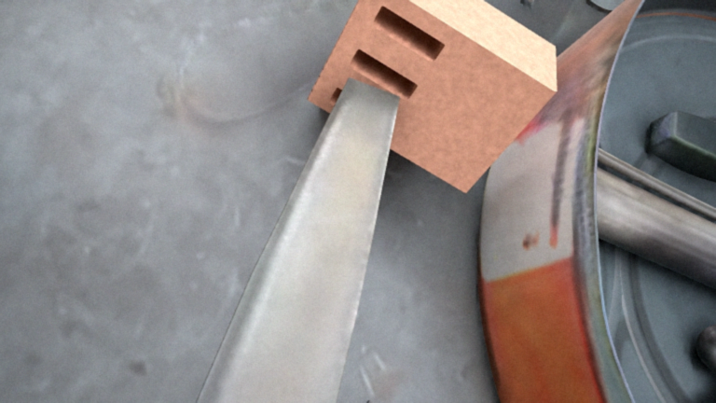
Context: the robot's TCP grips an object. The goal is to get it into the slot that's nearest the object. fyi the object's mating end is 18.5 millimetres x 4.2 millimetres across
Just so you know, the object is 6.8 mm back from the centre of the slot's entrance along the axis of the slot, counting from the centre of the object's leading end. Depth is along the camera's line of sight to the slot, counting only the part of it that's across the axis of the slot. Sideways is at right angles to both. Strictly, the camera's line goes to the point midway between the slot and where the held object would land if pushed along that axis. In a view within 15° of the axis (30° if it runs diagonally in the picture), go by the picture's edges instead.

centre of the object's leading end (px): (372, 91)
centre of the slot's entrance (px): (383, 75)
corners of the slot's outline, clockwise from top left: (358, 48), (418, 85), (407, 101), (348, 66)
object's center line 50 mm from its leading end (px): (335, 200)
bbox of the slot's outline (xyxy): [348, 48, 418, 101]
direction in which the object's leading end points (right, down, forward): [0.19, -0.66, 0.73]
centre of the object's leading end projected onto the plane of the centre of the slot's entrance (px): (377, 81)
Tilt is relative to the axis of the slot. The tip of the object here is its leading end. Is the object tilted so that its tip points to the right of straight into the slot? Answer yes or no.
no
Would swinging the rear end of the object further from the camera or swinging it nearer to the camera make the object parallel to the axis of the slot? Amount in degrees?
nearer, 1°
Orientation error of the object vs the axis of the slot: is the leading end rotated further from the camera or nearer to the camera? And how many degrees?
nearer, 1°
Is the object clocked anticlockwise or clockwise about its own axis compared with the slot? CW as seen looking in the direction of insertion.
anticlockwise
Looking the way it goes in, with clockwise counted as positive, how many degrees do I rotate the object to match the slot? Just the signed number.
+9
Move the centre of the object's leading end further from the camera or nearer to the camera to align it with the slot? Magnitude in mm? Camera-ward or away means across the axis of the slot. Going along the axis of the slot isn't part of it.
nearer, 3 mm
